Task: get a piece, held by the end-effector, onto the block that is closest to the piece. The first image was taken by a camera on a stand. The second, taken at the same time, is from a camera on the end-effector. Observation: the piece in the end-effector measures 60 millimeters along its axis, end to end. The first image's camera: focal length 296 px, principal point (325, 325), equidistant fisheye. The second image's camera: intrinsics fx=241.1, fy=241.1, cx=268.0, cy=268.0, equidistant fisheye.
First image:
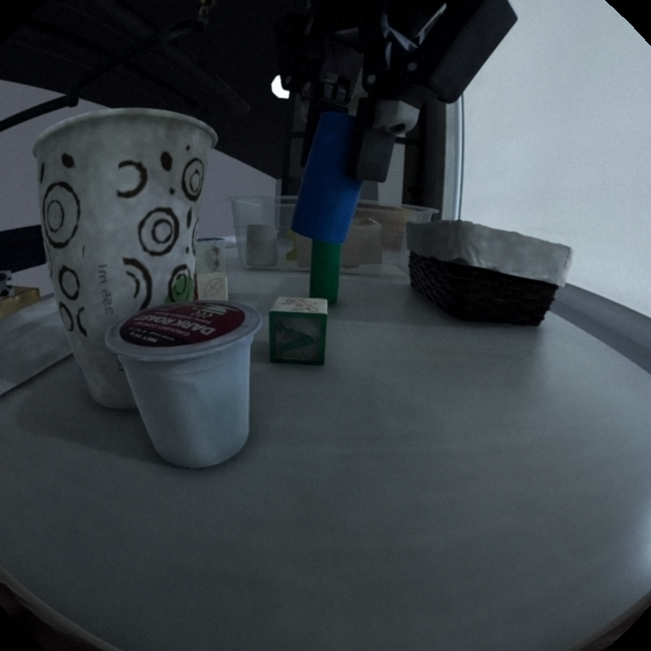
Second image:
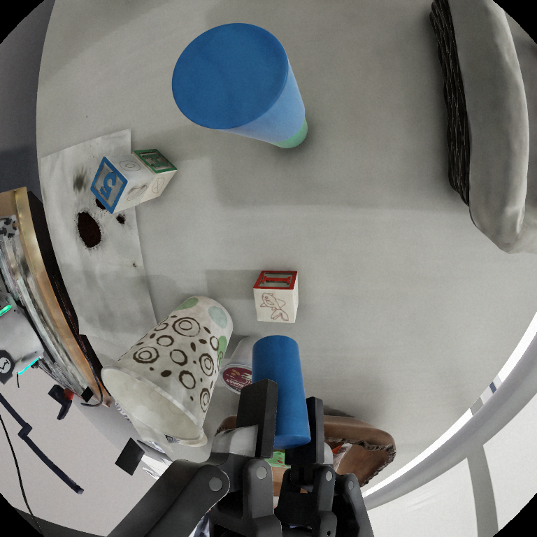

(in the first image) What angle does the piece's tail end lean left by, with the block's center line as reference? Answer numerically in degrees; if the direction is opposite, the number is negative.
-12
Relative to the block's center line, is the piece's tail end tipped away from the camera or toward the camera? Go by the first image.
Toward
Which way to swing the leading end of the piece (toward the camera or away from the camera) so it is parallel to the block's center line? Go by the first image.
Toward
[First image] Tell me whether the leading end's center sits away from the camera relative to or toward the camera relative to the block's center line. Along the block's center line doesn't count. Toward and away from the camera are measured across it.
Toward
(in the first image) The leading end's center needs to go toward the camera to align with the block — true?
No
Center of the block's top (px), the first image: (300, 304)
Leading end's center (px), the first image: (317, 234)
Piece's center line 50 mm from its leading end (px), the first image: (344, 139)
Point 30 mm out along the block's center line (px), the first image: (302, 249)
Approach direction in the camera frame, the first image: [-0.06, 0.94, 0.33]
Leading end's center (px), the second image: (275, 349)
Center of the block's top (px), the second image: (274, 306)
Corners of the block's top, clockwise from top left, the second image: (252, 288), (293, 289), (294, 323), (256, 321)
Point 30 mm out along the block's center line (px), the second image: (265, 332)
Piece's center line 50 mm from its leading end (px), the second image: (279, 425)
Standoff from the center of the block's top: 39 mm
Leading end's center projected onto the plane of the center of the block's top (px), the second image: (284, 313)
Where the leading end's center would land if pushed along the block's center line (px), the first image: (313, 307)
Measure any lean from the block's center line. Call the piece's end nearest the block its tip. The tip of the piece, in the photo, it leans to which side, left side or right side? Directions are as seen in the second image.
left
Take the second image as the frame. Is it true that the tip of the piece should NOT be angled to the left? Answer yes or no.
yes
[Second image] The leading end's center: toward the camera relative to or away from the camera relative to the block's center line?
Away
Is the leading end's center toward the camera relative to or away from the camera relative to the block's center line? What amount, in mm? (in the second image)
Away, 3 mm
